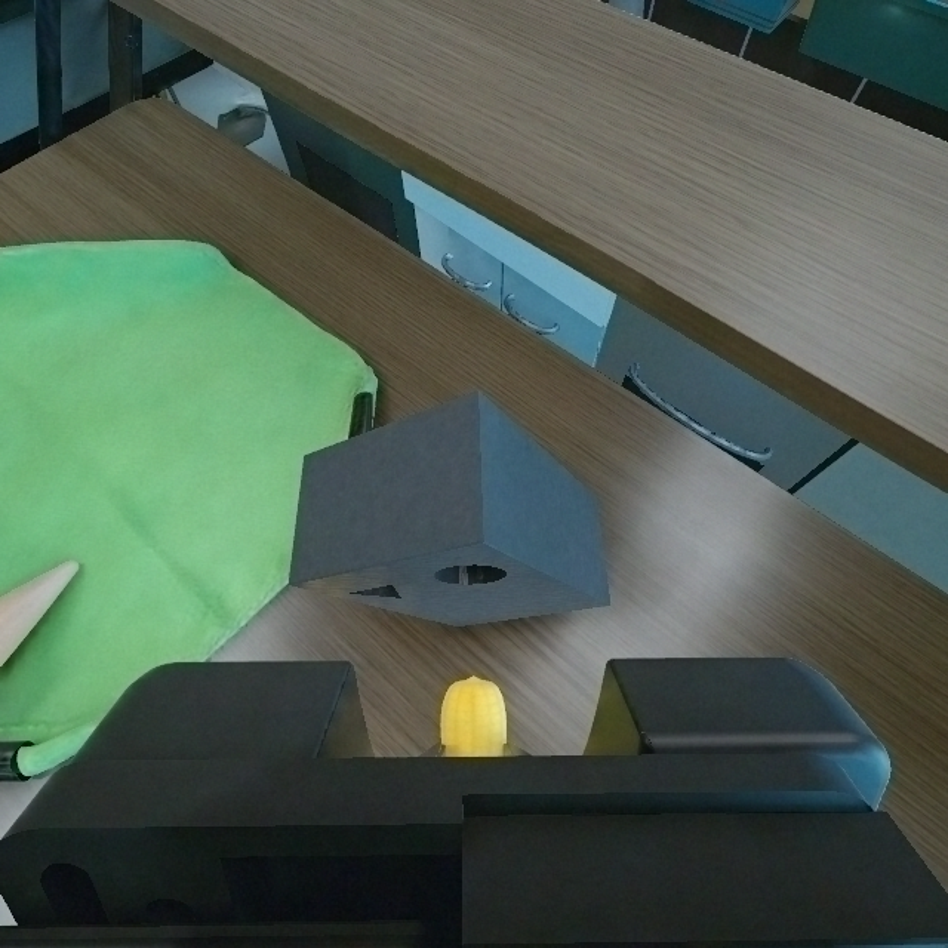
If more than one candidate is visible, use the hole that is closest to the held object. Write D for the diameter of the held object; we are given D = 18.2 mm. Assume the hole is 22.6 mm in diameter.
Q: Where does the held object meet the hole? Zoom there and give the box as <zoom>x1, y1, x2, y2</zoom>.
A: <zoom>340, 490, 650, 800</zoom>
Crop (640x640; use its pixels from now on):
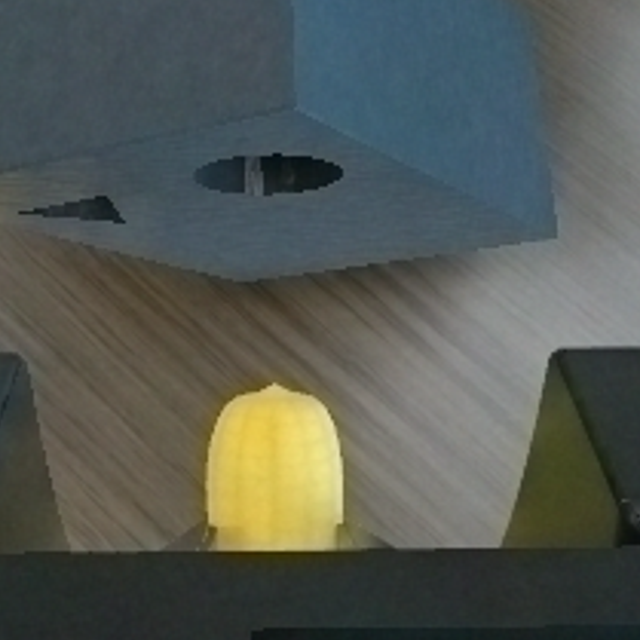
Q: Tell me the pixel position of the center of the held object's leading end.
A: (273,383)
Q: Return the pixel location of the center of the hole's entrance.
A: (268,175)
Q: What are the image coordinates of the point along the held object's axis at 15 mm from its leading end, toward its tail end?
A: (274,502)
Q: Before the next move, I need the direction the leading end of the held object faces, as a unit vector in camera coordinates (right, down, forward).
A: [-0.01, -0.97, 0.23]
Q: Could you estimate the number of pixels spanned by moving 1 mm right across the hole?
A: 6.7
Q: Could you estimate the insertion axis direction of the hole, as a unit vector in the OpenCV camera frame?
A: [-0.03, -0.90, 0.43]
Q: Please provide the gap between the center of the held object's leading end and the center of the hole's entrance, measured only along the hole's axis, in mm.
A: 29.5
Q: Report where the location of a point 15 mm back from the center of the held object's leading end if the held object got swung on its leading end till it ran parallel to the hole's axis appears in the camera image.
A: (276,505)
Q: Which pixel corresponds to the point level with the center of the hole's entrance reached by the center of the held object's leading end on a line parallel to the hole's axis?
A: (268,170)
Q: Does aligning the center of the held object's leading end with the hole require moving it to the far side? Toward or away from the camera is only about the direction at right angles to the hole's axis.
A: yes
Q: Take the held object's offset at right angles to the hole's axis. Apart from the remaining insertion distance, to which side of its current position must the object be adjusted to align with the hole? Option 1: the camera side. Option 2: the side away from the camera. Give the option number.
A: 2
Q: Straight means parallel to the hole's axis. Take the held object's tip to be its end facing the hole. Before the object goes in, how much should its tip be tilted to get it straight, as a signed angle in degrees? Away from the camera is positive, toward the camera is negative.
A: +12°
